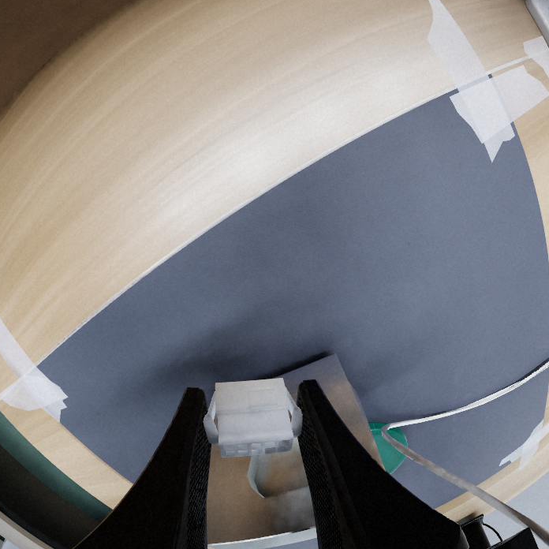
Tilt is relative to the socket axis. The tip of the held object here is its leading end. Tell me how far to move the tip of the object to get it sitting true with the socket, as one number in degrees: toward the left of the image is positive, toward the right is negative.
-24°
